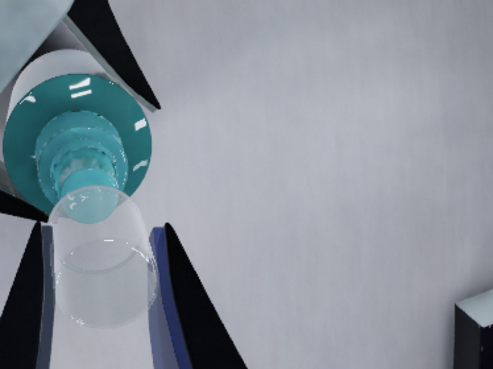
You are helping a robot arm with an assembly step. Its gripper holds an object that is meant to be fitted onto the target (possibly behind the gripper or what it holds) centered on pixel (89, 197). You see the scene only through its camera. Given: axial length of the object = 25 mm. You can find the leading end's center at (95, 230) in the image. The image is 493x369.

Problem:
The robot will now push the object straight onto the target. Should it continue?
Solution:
Not yet. Swing the object's rear end 2° toward the camera, pivoting on its leading end. Then guide it straight on.

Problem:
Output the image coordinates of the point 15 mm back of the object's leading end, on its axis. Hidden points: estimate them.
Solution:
(101, 261)

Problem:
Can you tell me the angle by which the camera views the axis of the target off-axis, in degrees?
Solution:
19

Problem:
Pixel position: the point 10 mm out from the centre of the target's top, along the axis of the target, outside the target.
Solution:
(92, 211)

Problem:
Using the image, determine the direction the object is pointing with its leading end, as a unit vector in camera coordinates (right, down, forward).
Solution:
[-0.13, -0.22, 0.97]

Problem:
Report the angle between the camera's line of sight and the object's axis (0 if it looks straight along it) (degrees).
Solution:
24

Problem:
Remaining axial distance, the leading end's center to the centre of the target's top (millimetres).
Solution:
23 mm

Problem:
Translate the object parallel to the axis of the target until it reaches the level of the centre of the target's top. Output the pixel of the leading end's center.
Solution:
(88, 195)

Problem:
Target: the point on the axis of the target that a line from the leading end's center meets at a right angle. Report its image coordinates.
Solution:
(96, 231)

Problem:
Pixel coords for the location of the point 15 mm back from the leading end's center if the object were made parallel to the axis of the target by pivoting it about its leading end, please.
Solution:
(101, 258)
